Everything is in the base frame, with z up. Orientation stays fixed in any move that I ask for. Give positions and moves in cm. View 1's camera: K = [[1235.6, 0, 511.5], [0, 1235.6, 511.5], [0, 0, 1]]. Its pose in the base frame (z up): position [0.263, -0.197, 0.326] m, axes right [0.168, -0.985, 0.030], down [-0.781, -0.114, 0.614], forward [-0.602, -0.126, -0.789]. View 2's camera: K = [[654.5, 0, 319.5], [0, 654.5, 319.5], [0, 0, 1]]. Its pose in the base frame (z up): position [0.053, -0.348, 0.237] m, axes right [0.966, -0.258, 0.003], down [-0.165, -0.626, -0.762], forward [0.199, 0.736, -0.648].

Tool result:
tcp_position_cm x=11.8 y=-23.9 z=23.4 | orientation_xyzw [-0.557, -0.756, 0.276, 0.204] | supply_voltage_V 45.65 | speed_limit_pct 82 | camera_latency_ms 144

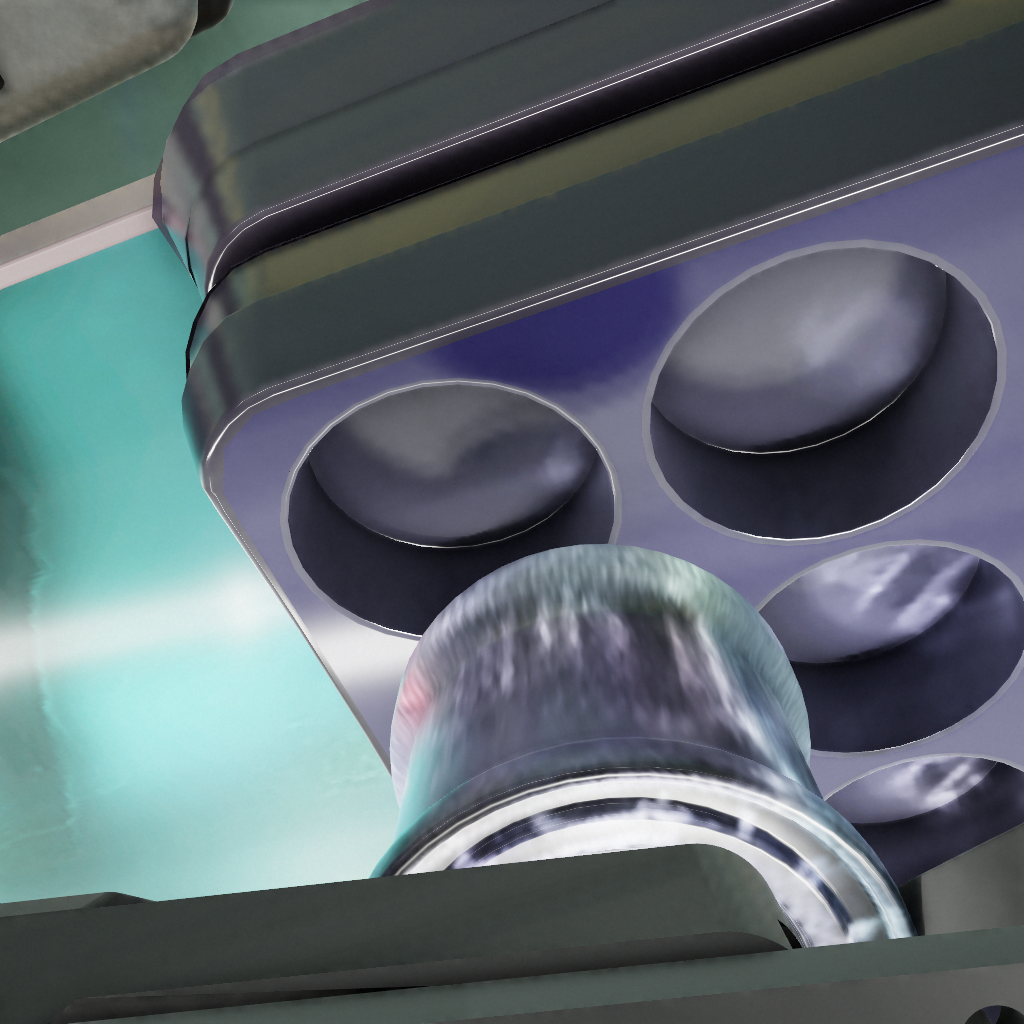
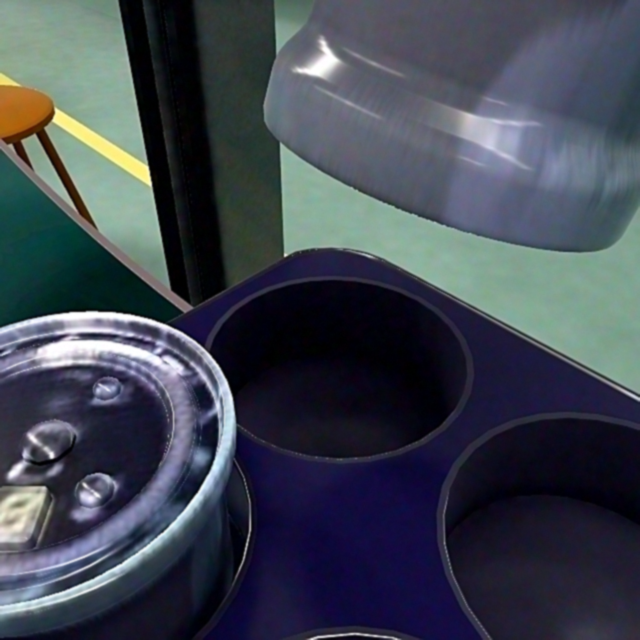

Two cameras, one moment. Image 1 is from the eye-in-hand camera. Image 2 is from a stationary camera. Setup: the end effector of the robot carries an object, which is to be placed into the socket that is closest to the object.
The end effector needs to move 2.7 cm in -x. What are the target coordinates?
x=9.1 y=-23.9 z=23.4
